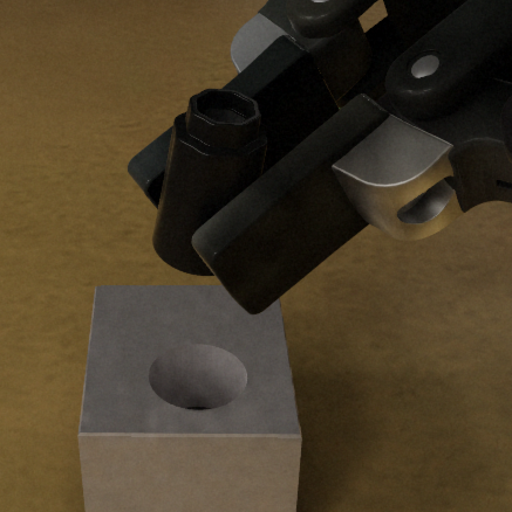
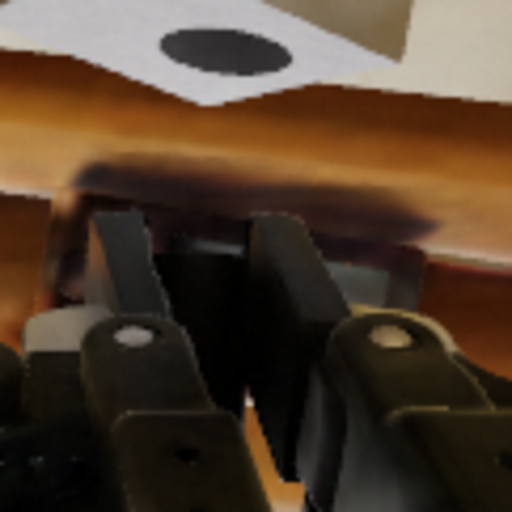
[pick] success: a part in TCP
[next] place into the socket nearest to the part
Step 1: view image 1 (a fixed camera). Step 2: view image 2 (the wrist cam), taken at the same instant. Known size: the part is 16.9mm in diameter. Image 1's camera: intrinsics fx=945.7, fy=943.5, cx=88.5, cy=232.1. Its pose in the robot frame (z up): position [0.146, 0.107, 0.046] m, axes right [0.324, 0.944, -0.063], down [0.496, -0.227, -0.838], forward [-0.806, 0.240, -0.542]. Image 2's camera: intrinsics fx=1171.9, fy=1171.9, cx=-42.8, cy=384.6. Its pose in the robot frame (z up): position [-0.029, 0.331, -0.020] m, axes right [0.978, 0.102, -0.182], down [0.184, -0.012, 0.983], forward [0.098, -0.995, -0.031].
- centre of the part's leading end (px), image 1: (199, 245)
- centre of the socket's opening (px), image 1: (197, 375)
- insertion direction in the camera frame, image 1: [0.06, 0.84, 0.54]
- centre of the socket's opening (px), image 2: (224, 52)
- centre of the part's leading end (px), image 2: (190, 263)
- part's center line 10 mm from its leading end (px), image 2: (190, 331)
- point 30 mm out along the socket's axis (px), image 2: (188, 254)
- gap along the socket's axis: 31.2 mm
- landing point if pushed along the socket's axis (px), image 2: (227, 53)
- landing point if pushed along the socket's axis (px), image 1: (199, 376)
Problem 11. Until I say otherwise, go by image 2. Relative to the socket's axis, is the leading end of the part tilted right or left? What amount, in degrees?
10° left
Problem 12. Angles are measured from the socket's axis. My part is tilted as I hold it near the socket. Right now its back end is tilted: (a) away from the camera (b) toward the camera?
b
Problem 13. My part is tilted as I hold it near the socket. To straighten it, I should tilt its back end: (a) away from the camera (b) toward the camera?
a
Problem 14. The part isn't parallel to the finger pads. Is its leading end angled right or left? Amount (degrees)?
0°
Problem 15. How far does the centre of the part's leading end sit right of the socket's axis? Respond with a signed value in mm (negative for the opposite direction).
0.4
